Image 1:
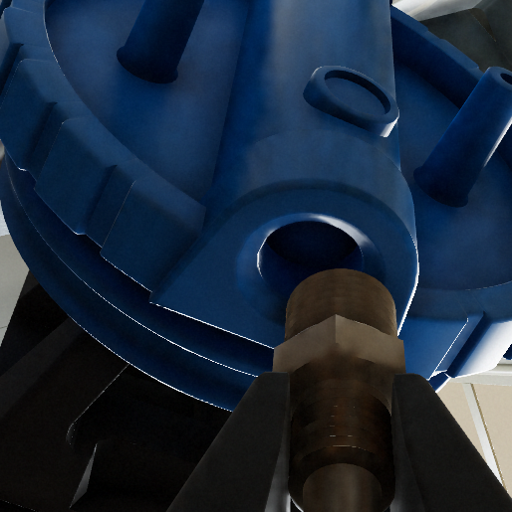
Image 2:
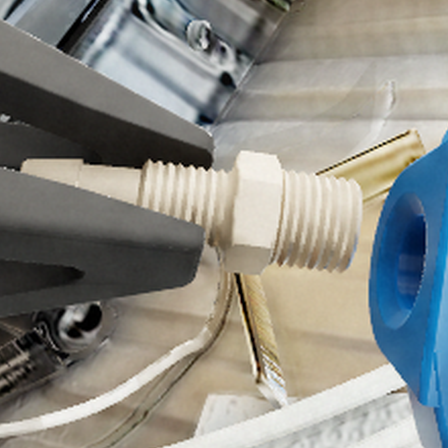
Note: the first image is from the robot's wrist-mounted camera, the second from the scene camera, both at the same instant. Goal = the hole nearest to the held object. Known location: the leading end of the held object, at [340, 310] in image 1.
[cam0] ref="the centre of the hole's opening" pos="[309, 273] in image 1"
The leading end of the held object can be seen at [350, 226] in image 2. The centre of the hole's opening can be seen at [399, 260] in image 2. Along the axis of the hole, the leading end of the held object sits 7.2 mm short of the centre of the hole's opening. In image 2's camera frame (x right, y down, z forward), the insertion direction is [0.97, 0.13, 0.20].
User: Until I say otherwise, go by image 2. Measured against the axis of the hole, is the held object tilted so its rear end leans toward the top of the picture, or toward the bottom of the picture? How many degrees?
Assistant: 0 deg
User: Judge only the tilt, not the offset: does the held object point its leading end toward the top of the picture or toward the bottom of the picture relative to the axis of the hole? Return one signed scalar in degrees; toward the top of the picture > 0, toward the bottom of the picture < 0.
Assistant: 0
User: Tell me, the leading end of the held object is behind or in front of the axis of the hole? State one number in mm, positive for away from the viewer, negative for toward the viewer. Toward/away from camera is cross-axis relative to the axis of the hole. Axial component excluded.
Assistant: 2
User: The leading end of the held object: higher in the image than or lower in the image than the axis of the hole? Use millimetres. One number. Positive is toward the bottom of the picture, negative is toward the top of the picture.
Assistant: -4
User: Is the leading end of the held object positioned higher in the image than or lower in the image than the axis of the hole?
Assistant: higher
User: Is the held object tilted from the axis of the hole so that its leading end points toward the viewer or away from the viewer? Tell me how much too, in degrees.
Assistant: 3 deg toward
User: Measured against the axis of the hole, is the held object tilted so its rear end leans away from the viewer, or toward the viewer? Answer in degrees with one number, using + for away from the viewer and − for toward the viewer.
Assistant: 3
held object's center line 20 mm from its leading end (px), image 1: [341, 425]
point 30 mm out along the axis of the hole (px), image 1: [299, 451]
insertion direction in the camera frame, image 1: [0.05, -0.51, 0.86]
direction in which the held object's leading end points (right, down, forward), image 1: [0.03, -0.47, 0.88]
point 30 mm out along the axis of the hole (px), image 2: [184, 231]
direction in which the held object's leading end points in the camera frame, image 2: [0.98, 0.13, 0.15]
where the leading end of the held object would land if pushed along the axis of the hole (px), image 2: [399, 234]
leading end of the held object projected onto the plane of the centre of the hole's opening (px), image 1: [341, 273]
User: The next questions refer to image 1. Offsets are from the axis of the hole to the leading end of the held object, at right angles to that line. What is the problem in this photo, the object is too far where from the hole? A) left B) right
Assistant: B
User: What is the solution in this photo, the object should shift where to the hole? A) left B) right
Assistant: A
